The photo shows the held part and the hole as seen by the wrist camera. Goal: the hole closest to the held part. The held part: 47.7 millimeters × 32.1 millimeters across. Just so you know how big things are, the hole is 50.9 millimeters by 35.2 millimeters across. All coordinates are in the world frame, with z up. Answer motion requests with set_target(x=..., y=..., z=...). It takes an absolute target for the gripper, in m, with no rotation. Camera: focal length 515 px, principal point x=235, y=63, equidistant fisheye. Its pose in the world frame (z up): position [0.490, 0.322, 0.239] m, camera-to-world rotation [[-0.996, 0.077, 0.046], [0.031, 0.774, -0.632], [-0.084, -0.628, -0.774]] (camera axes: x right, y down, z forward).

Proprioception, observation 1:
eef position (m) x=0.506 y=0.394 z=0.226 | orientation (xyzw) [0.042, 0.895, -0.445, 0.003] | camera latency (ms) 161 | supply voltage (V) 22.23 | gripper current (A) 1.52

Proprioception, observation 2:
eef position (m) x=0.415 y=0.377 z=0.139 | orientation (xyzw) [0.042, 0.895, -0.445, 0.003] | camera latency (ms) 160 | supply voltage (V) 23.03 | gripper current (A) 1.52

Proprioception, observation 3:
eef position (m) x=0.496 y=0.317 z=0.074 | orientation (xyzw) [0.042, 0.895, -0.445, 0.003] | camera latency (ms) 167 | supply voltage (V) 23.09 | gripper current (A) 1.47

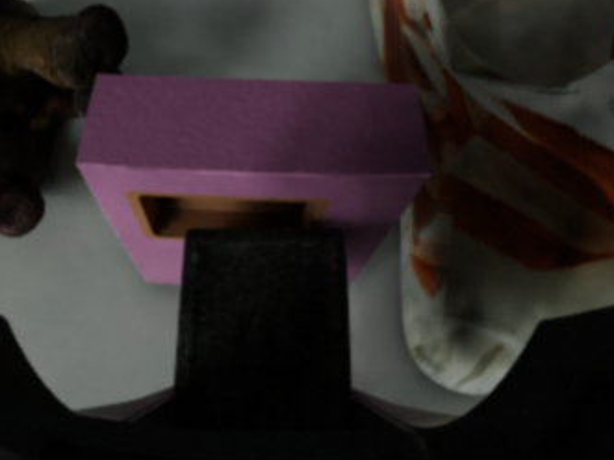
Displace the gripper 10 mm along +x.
set_target(x=0.506, y=0.317, z=0.074)

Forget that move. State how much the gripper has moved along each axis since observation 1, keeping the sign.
x=-0.010 y=-0.077 z=-0.152
